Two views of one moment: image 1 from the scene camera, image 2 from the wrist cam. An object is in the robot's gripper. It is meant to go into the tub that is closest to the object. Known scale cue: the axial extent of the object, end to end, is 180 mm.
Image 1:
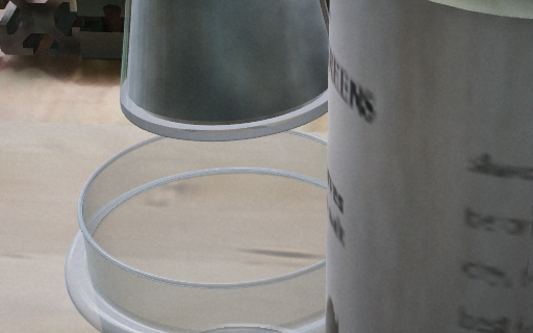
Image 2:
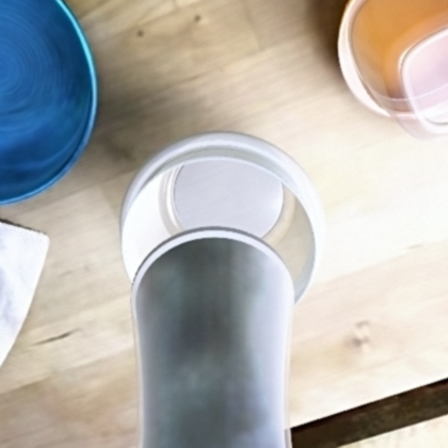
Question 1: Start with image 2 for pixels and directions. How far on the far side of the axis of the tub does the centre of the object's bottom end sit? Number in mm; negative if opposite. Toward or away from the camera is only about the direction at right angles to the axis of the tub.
4.6
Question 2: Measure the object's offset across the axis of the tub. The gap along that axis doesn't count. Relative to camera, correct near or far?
Near
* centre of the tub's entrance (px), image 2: (219, 251)
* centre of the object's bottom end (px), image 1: (232, 94)
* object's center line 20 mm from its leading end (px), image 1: (226, 26)
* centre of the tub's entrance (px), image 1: (228, 198)
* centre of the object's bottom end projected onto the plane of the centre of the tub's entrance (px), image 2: (219, 261)
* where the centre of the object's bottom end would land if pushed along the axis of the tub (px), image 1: (236, 190)
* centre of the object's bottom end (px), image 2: (213, 298)
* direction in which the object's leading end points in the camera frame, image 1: [0.08, 0.90, 0.44]
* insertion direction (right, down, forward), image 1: [0.03, 0.86, 0.51]
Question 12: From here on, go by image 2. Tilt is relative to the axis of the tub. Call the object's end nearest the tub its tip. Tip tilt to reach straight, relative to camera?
2° away from the camera.
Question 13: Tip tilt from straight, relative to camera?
2° toward the camera.
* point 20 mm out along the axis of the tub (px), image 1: (225, 136)
